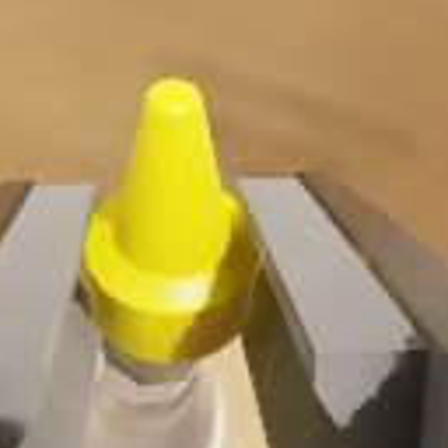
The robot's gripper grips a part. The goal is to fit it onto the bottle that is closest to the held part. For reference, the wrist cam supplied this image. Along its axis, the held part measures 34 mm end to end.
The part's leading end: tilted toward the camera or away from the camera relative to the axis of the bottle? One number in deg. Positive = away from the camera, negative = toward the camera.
-8
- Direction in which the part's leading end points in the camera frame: [0.02, 0.45, 0.89]
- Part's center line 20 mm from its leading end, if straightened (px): (199, 221)
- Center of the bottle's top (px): (153, 334)
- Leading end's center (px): (170, 297)
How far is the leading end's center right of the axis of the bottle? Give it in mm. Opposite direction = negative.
0.4
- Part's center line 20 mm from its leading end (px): (172, 189)
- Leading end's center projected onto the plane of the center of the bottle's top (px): (155, 337)
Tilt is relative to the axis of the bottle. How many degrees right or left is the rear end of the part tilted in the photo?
11° left.
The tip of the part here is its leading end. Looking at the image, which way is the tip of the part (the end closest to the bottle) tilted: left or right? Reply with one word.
right
